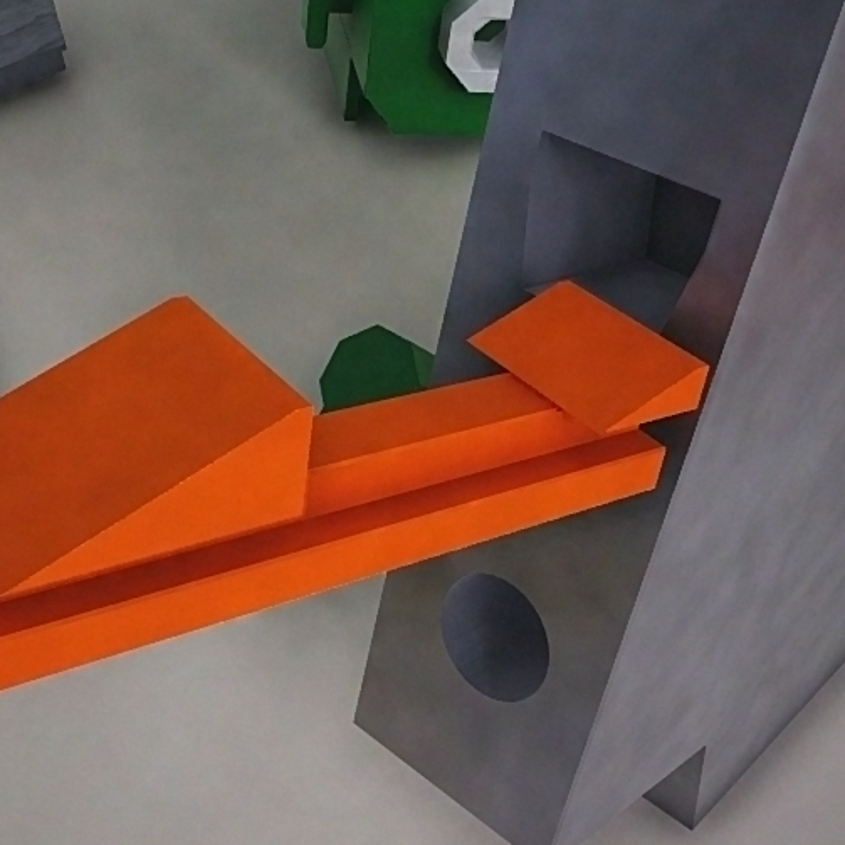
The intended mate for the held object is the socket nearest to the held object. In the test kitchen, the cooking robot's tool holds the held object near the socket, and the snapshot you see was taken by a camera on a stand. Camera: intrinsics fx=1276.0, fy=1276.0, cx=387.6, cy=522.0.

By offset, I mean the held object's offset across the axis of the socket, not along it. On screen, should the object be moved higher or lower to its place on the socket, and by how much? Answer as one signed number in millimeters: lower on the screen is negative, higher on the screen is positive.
+14 mm

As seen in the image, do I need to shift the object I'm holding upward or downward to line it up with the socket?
upward

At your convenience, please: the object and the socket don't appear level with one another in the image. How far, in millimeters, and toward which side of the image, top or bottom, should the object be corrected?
Toward the top, 14 mm

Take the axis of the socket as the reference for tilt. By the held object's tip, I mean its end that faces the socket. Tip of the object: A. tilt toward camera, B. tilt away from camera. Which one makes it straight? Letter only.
B

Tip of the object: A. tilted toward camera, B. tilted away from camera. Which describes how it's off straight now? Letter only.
A

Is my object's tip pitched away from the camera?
No.
